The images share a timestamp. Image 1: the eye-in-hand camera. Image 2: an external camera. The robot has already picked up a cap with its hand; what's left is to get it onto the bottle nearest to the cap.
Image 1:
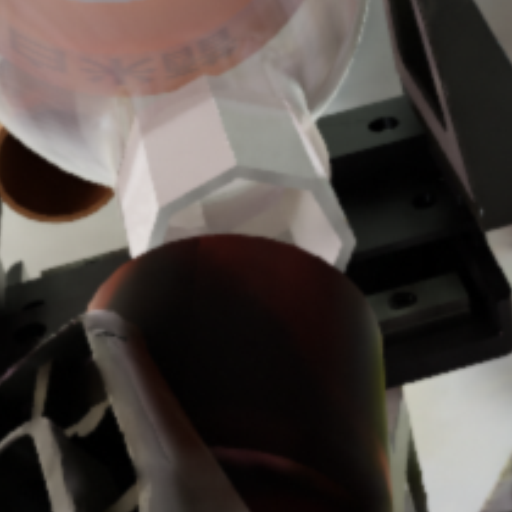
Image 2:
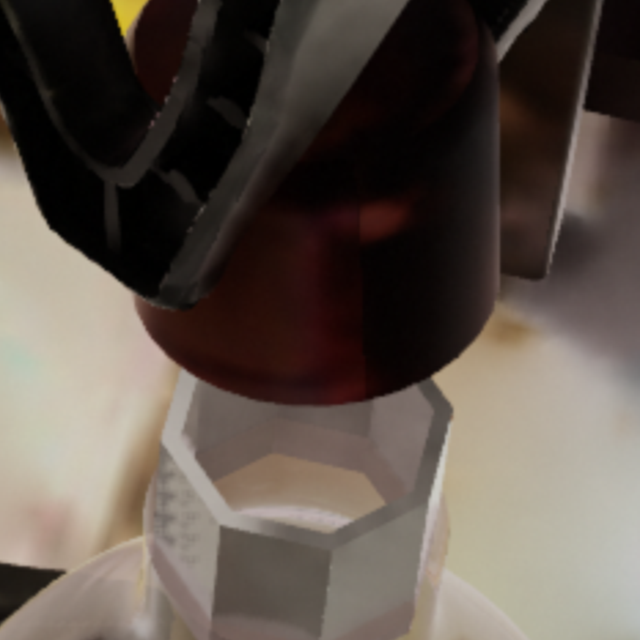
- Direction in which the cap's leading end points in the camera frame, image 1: [0.00, -0.61, 0.79]
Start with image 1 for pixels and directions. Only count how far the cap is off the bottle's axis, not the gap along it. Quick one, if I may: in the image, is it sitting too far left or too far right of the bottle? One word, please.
left
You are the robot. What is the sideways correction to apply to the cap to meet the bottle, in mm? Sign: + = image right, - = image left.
+4.2 mm
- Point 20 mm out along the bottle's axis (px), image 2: (324, 282)
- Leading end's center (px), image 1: (230, 354)
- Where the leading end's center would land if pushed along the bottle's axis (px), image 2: (303, 377)
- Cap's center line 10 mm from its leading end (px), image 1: (226, 432)
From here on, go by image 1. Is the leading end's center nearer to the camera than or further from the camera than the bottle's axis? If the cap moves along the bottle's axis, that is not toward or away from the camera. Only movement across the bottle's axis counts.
Nearer
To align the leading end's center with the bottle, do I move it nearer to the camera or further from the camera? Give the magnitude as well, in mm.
Further, 0.9 mm
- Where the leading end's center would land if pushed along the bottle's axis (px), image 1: (205, 265)
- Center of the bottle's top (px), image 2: (308, 424)
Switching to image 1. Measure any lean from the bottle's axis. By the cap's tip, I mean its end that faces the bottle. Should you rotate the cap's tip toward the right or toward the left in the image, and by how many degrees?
Toward the left, 13°
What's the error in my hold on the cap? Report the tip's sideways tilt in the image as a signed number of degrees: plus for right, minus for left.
13°
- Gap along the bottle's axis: 14.6 mm
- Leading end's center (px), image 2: (315, 273)
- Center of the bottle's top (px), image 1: (248, 260)
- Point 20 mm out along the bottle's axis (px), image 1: (289, 385)
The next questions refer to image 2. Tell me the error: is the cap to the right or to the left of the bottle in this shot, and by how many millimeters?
To the left, 0.8 millimeters
